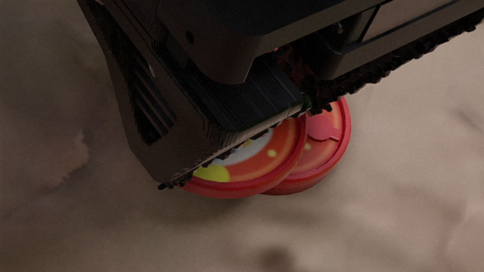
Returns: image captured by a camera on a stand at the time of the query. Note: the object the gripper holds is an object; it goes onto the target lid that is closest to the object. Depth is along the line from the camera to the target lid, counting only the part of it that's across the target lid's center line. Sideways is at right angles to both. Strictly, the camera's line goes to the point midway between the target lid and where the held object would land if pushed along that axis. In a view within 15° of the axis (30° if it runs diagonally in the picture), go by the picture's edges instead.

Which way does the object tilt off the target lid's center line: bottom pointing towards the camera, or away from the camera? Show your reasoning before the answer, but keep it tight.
Bottom at (217, 122)
10 mm back along its center line: (224, 100)
If it were straight, that would be at (225, 103)
The difference has a component of 1.7 px away from the camera
At about 2.99 px/mm, that's 1.7 / 2.99 = 0.6 mm
Its tail end leans asin(0.6 / 10) = 3° that way, so its bottom points towards the camera
So: Towards
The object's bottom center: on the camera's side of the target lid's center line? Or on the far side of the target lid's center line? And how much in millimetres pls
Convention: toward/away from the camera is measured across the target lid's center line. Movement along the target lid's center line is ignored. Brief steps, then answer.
Bottom at (217, 122), target lid at (274, 109)
Gap along the axis ≈ 13.4 mm
Pushed straight on, it lands at (207, 146)
Its miss has a component of 62.8 px towards the camera
Scale that way ≈ 2.75 px/mm
Offset = 62.8 / 2.75 = 22.8 mm
So: Camera's side, 22.8 mm
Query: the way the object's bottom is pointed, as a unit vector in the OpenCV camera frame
[-0.20, 0.58, 0.79]
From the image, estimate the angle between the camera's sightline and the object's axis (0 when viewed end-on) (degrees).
38°
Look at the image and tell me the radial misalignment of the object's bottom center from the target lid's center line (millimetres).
26.4 mm
